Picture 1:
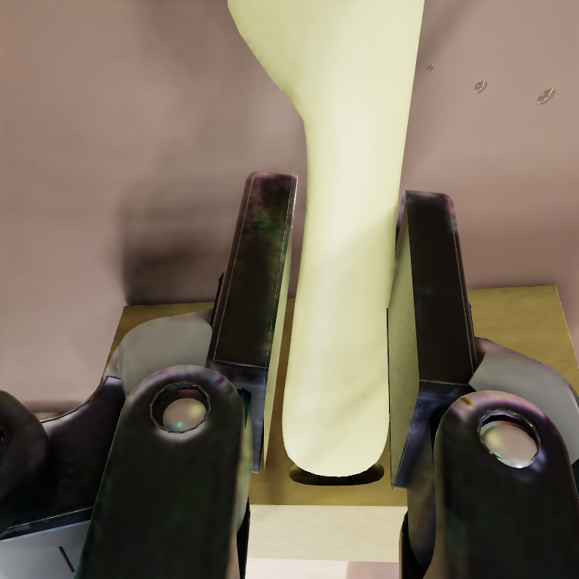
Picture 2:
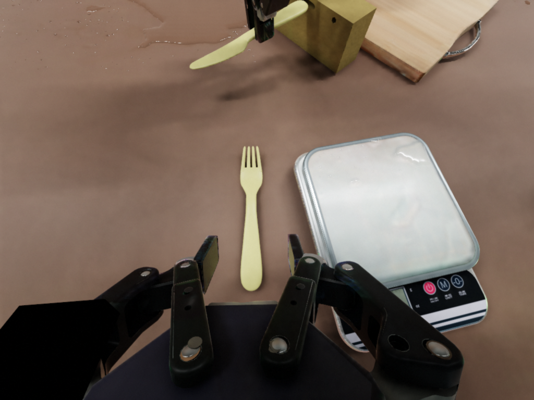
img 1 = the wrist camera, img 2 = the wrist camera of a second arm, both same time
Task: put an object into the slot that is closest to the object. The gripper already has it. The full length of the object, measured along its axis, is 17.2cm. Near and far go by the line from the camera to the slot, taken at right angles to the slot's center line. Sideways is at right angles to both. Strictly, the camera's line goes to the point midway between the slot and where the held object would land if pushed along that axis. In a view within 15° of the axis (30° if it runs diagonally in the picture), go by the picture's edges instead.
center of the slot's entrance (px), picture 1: [335, 472]
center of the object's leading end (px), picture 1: [331, 471]
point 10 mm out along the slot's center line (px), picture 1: [331, 454]
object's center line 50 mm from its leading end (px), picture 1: [343, 334]
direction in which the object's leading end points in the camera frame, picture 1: [0.00, 0.72, 0.70]
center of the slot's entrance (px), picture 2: [308, 3]
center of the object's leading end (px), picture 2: [306, 3]
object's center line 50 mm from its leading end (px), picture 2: [274, 21]
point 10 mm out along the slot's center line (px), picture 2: [302, 6]
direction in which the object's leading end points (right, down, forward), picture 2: [0.83, -0.54, 0.09]
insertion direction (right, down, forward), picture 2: [0.74, -0.63, 0.23]
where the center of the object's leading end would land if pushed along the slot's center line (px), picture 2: [308, 1]
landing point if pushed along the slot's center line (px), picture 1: [333, 479]

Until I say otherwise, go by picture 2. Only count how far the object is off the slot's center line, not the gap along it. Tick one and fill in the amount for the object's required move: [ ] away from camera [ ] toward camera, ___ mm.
Away from camera, 2 mm

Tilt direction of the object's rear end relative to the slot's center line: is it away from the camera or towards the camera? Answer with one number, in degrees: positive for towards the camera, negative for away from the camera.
-10.7

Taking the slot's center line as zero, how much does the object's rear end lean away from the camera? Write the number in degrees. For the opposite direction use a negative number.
+10.7

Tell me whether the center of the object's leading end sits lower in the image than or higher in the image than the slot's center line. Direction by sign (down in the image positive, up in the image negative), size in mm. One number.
-1

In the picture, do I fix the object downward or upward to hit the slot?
Fix it downward in the picture.

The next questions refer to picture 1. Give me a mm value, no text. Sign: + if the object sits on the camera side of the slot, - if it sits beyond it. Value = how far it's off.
2

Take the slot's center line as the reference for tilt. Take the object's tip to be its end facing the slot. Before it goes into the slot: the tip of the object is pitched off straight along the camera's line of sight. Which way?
Toward the lens

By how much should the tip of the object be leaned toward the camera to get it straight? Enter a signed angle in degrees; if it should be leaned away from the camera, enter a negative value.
-3.4°
